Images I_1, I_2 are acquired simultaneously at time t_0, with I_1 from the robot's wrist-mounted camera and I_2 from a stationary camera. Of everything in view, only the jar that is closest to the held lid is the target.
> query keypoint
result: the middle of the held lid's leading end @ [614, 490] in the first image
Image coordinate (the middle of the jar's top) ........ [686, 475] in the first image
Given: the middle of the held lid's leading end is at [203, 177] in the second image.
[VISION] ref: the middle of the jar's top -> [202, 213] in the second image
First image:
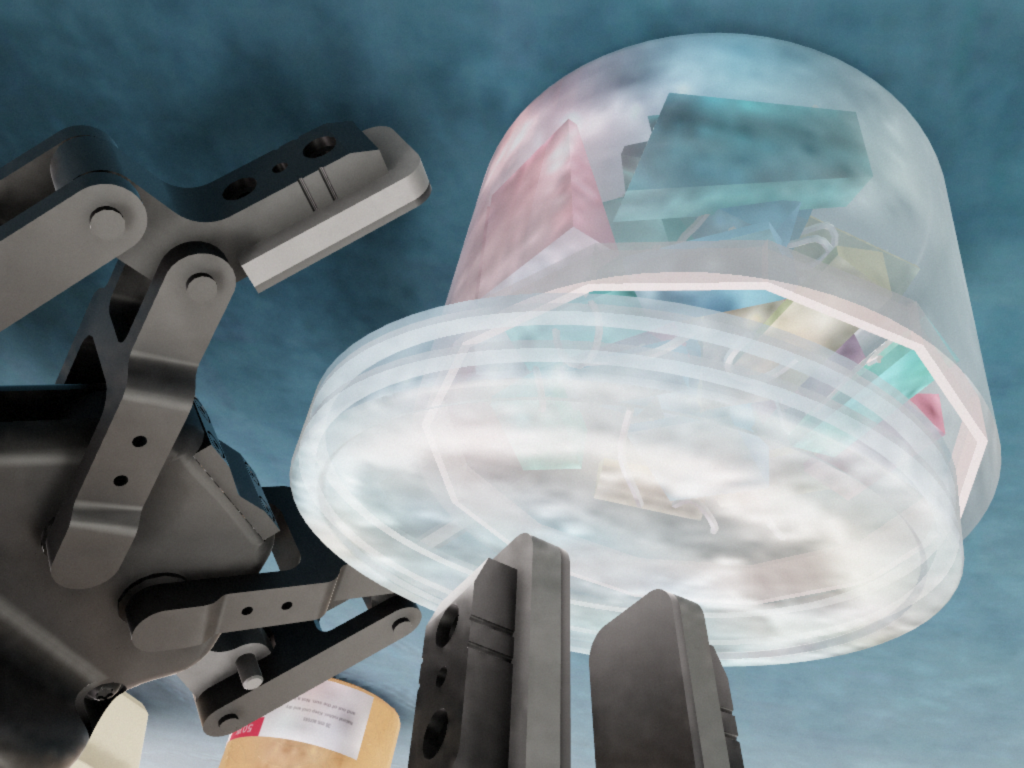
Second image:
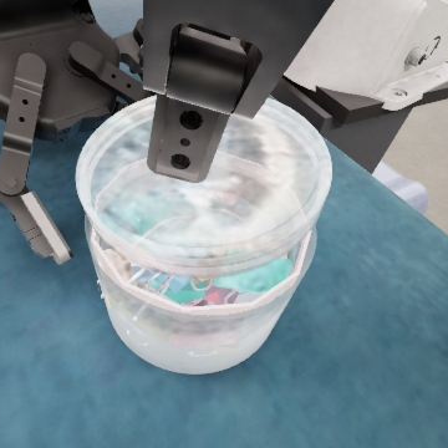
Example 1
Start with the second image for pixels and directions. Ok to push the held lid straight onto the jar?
No. Swing the held lid's rear end 6° right and 3° farther from the camera, pivoting on its leading end. Move the held lid 1.7 mm right and 13.3 mm closer to the camera. Then slide it straight on.
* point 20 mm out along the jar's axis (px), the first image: [680, 578]
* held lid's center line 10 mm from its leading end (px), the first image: [607, 546]
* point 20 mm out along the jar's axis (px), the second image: [207, 177]
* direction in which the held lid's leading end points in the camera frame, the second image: [0.04, 0.58, 0.81]
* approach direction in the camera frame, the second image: [-0.08, 0.62, 0.78]
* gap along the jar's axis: 8.9 mm
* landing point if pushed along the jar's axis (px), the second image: [201, 192]
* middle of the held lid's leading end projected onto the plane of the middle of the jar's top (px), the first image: [619, 447]
